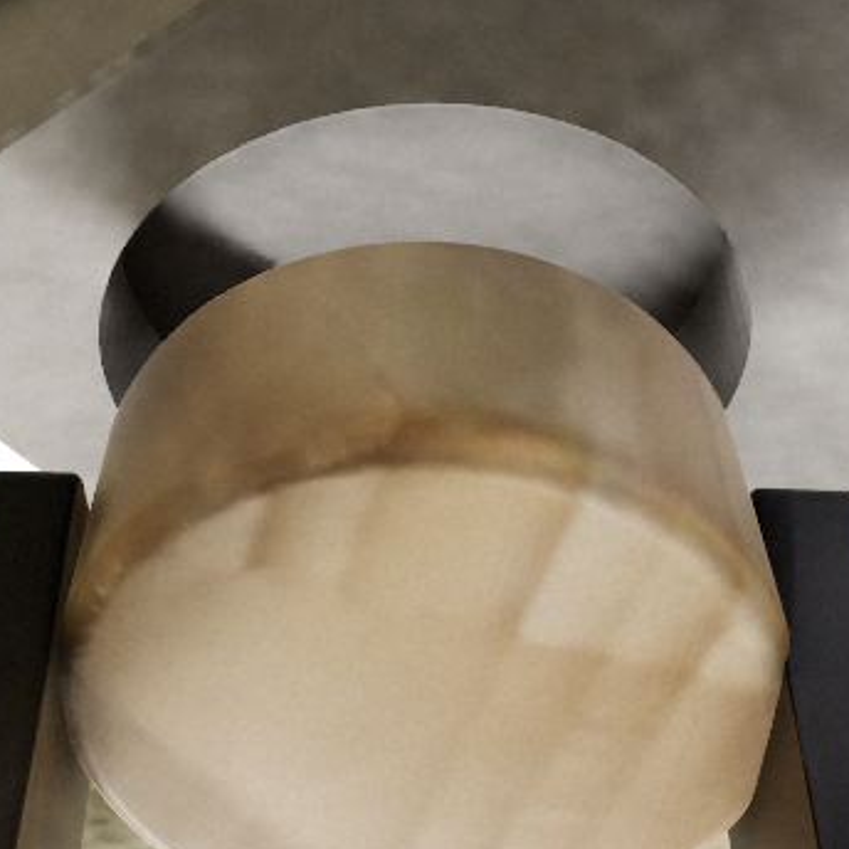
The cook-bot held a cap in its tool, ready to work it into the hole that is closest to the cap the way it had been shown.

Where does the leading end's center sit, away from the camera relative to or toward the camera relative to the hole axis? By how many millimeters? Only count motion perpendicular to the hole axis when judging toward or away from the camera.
Away, 2.5 mm
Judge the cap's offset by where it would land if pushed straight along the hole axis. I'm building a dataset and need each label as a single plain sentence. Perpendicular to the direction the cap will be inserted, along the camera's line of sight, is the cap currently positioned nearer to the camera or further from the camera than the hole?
It is positioned further from the camera.
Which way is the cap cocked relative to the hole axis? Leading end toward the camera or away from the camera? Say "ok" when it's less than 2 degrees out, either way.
Away
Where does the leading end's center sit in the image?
(414, 505)
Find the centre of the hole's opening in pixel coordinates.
(418, 363)
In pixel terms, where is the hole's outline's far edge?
(422, 552)
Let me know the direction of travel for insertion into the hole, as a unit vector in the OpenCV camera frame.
[0.06, -0.75, 0.66]
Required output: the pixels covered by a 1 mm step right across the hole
12.0
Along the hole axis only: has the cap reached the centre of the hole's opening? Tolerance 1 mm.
No
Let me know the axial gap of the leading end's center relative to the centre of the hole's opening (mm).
13.1 mm
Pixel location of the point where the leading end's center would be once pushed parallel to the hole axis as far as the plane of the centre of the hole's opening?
(411, 383)
